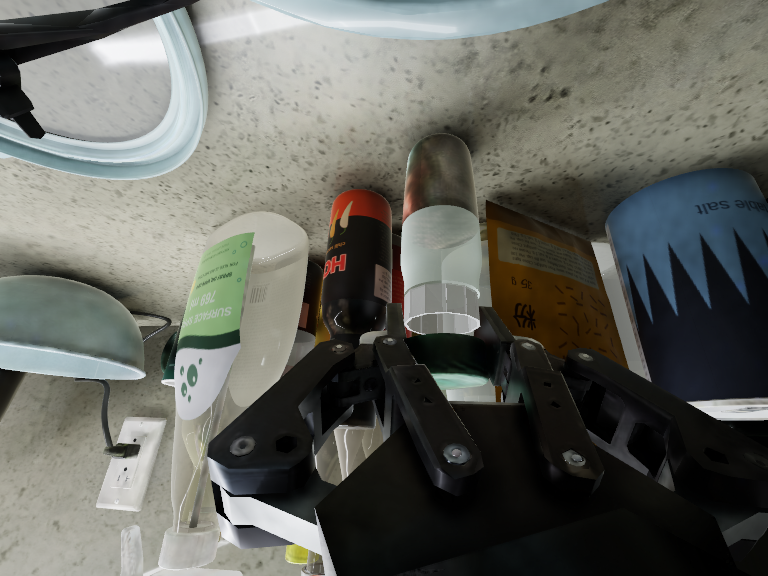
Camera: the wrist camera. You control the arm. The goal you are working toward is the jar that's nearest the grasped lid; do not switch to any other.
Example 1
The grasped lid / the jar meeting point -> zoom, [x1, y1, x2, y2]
[400, 280, 540, 420]
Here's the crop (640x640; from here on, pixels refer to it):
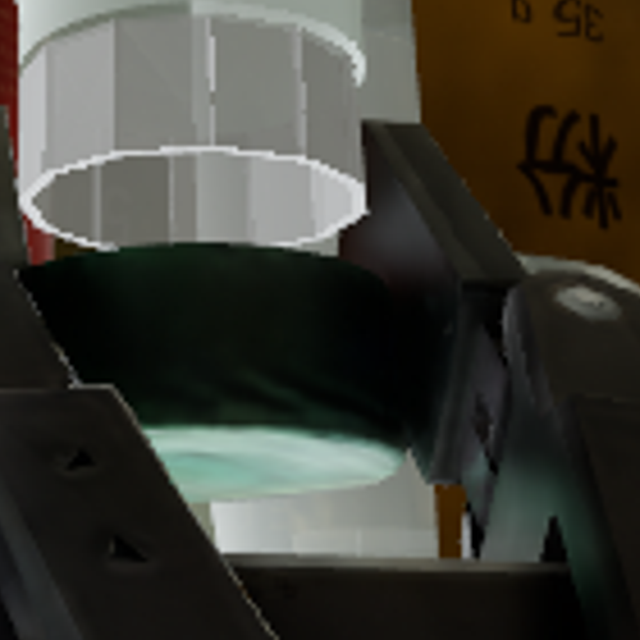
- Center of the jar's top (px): [191, 206]
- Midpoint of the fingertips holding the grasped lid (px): [168, 183]
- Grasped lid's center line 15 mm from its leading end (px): [194, 447]
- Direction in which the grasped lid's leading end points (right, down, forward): [0.02, -0.90, 0.43]
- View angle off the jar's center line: 71.5 degrees
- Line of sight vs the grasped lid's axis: 74.0 degrees
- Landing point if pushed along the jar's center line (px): [184, 216]

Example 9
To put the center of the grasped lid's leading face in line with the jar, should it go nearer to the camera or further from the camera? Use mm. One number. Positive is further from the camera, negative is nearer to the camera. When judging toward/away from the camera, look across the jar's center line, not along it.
-3.2

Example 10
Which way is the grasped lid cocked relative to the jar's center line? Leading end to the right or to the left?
Left

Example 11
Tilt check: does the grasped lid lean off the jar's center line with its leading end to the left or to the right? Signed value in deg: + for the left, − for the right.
1.7

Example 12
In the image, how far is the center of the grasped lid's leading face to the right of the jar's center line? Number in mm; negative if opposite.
-0.8

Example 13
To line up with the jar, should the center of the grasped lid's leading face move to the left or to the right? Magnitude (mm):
Right, 0.8 mm
